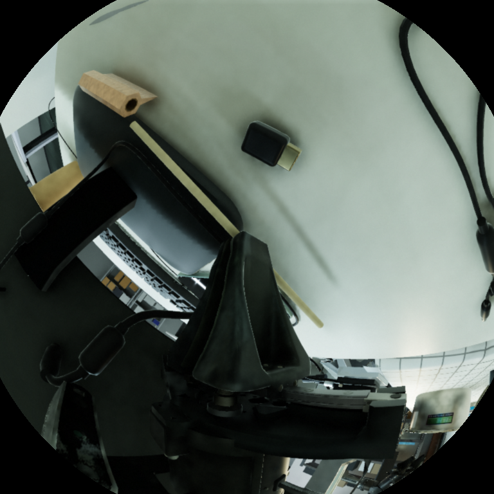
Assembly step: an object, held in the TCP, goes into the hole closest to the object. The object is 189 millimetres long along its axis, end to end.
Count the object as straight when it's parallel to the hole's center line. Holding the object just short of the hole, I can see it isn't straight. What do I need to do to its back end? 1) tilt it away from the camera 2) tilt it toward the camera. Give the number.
2

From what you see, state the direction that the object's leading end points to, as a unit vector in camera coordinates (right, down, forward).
[-0.64, -0.69, -0.34]

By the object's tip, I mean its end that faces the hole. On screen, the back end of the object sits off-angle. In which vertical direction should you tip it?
Up

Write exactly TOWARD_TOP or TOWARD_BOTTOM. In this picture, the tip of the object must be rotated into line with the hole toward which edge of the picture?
TOWARD_BOTTOM

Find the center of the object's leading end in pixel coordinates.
(132, 124)

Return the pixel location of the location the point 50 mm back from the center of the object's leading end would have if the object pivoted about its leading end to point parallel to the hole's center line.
(198, 172)

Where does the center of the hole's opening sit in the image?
(131, 105)

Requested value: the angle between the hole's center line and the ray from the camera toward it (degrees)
46°

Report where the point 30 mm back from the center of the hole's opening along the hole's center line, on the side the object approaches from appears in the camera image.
(164, 126)
